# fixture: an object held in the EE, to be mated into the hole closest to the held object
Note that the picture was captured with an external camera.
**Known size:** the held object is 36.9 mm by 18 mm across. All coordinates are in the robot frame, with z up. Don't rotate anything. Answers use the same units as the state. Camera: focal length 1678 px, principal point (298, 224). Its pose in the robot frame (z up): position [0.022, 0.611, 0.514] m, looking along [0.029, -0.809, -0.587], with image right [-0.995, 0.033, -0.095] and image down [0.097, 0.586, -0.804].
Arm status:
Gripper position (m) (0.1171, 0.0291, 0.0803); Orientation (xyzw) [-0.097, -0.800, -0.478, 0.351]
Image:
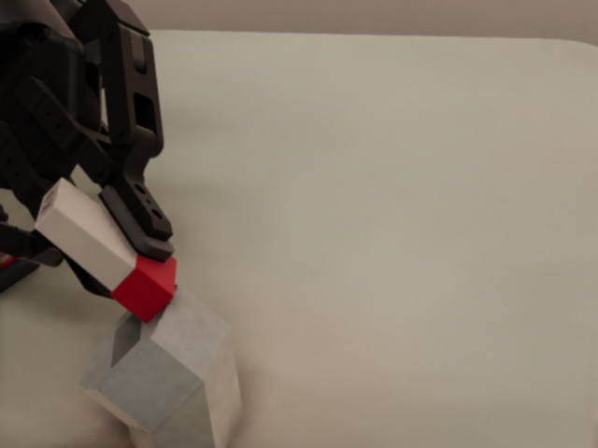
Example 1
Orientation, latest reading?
[-0.097, -0.800, -0.478, 0.351]
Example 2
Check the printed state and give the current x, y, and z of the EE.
(0.1171, 0.0291, 0.0803)
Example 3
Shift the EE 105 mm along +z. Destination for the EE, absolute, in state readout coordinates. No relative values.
(0.1171, 0.0291, 0.1853)
